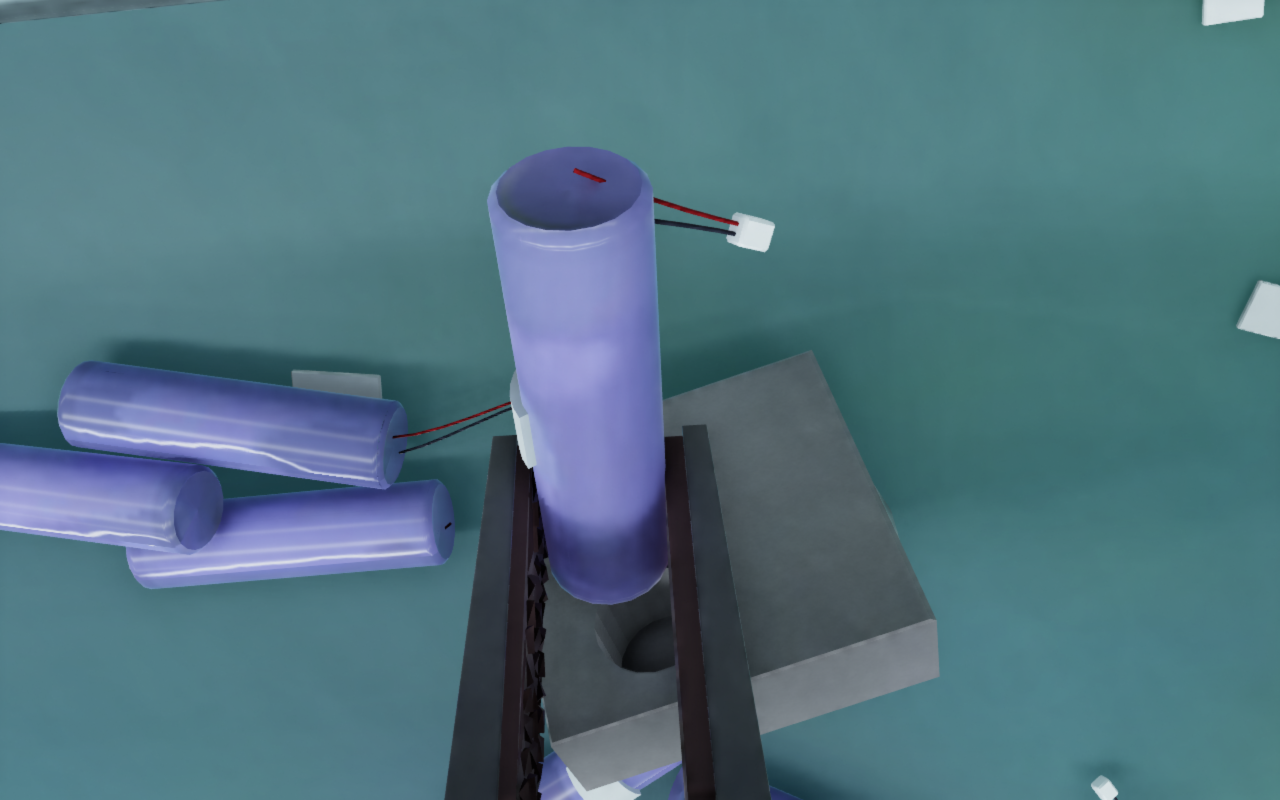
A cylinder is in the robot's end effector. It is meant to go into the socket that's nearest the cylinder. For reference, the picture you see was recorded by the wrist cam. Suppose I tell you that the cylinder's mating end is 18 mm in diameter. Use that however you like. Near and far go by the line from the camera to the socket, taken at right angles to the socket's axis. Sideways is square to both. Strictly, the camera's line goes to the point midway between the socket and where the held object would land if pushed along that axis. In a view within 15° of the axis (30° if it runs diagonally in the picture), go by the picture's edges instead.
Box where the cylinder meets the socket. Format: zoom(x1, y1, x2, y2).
zoom(390, 270, 910, 790)
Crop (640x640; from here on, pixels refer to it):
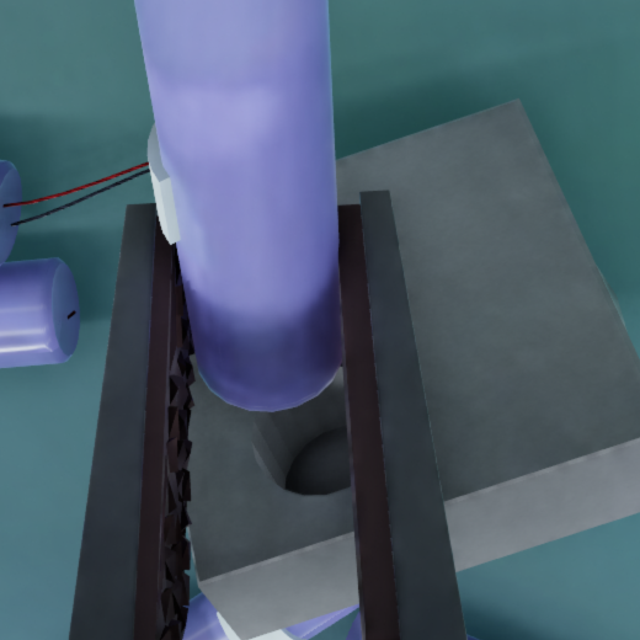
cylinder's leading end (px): x=270, y=354
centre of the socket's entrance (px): x=320, y=428
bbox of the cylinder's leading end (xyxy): [196, 297, 343, 416]
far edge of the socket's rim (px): x=292, y=373
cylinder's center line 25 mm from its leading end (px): x=255, y=217
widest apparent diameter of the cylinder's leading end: 148 px
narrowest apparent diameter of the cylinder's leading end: 118 px
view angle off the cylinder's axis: 37°
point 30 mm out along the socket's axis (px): x=263, y=311
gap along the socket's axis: 17.7 mm
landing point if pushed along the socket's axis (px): x=303, y=420
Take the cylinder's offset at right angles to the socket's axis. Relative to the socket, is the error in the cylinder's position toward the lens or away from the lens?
Away from the lens
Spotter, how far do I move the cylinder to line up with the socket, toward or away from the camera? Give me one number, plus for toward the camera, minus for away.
+2.3 mm
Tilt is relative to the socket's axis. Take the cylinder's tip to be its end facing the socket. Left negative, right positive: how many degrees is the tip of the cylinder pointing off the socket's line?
-12°
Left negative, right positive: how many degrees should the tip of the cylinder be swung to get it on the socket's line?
12°
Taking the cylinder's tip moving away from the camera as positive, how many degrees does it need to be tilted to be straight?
2°
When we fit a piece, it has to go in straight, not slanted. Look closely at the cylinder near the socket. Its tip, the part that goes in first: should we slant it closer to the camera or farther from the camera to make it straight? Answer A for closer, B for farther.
B
